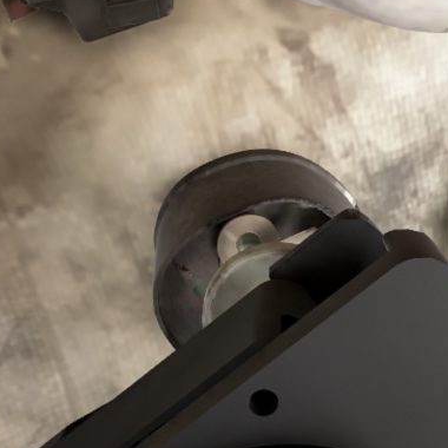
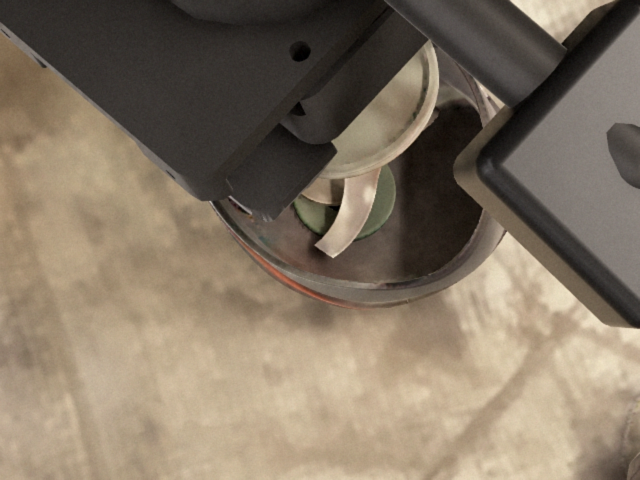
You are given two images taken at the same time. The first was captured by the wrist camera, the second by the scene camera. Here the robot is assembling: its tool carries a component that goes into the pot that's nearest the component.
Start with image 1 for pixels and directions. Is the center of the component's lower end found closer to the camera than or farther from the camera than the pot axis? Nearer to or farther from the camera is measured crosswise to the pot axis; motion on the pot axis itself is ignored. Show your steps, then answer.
Image 1: leading end at (276, 308), pot at (268, 302)
Image 2: leading end at (342, 87), pot at (348, 150)
Let g be the gap along the axis, d the offset away from image 1's camera, and s the offset to the right in image 1
s ≈ 1.6 mm
In image 1 it looks 2.8 mm out along the axis: 0.52 g + 0.86 d - 0.01 s = 2.8
In image 2 it looks 13.9 mm out along the axis: 0.31 g - 0.74 d + 0.59 s = 13.9
Solving: g = 20.3 mm, d = -9.0 mm
So: Closer

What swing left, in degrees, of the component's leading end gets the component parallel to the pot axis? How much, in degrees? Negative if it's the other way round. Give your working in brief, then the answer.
Leading end at (276, 308)
10 mm back along its center line: (278, 326)
If it were straight, that would be at (283, 326)
The difference has a component of 5.4 px left
At about 3.55 px/mm, that's 5.4 / 3.55 = 1.5 mm
Its rear end leans asin(1.5 / 10) = 9° that way, so its leading end points right
So: 9

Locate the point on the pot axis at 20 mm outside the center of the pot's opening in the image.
(281, 333)

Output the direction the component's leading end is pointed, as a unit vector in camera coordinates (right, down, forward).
[-0.13, -0.32, 0.94]

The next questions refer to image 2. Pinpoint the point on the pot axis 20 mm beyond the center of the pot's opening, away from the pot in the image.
(354, 124)

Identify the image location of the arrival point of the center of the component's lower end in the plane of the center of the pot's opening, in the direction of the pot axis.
(337, 115)

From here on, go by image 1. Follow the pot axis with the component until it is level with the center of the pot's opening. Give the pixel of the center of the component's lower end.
(264, 278)
